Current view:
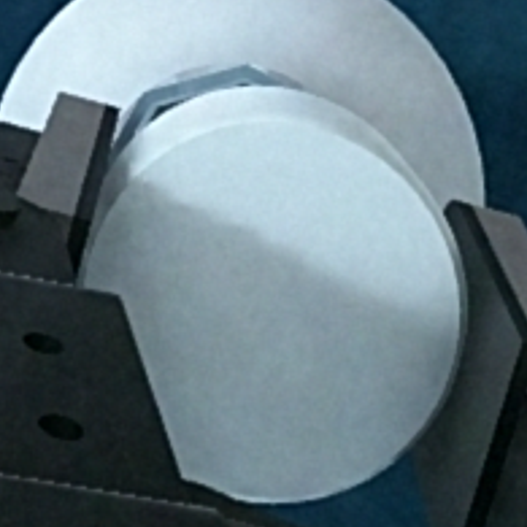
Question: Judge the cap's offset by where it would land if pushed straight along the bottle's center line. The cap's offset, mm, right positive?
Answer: 2.7 mm
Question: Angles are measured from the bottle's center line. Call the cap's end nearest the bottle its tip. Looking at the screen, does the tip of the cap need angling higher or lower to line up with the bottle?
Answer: Lower
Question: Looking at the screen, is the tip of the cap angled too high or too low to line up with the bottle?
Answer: Too high
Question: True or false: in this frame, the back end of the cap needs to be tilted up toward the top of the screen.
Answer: True
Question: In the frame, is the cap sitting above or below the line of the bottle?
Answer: Below
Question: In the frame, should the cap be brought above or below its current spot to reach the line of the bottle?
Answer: Above
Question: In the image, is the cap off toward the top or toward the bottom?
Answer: Bottom
